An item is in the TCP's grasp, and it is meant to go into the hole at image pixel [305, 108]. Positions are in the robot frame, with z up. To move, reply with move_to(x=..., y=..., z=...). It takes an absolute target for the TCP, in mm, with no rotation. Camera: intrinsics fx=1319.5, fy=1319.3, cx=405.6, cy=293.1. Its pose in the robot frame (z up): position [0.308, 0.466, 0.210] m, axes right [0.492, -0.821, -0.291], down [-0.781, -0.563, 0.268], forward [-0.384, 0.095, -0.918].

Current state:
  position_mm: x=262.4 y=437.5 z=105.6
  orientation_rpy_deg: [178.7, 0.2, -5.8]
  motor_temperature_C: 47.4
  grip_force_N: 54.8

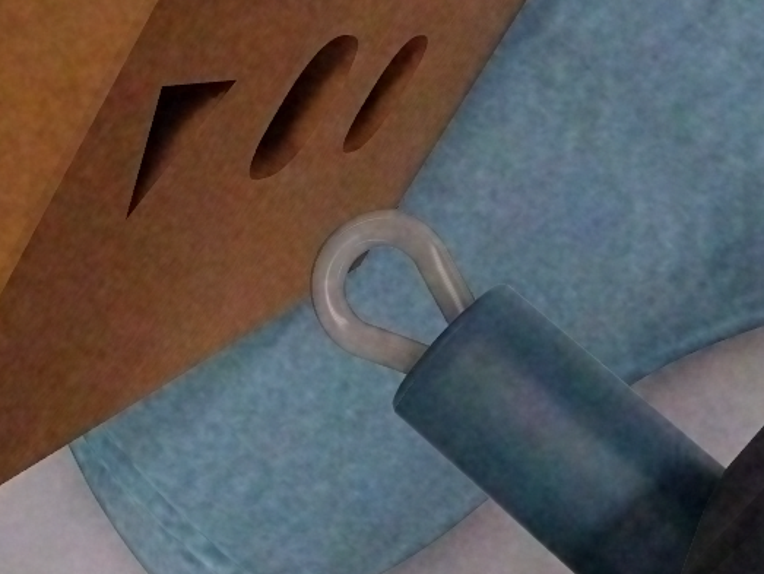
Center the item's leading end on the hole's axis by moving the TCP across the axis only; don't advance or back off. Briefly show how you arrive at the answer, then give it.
Now at x=262.4 y=437.5 z=105.6
Move by x=3.2 y=0.0 z=-15.2
x: 262.4 + 3.2 = 265.6
y: 437.5 + 0.0 = 437.5
z: 105.6 - 15.2 = 90.4
Final answer: move_to(x=265.6, y=437.5, z=90.4)
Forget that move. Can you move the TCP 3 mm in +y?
move_to(x=262.4, y=440.5, z=105.6)
